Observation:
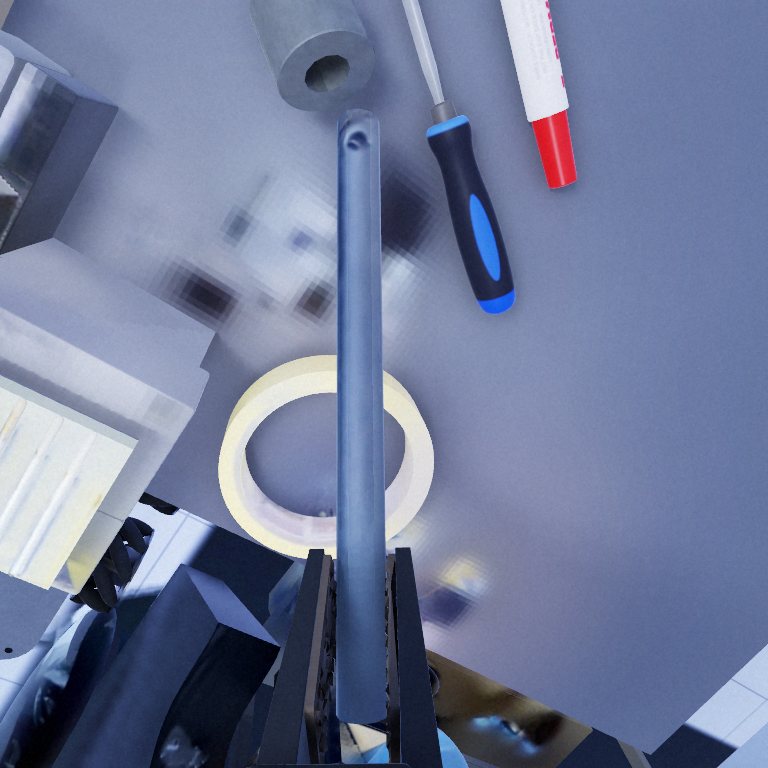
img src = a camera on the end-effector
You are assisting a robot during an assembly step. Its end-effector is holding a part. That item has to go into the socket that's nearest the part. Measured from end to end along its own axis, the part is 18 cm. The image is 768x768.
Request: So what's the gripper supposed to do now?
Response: Tilt the part's rear end 19° right and 5° farther from the camera, pivoting on its leading end. Move the part 3 mm left and 5 mm closer to the camera. Then guide it straight in.
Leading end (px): (358, 122)
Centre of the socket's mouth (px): (327, 74)
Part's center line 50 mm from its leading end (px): (359, 263)
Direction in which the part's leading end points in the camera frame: [-0.01, -0.98, 0.19]
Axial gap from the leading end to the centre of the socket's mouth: 17 mm
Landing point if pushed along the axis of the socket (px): (340, 80)
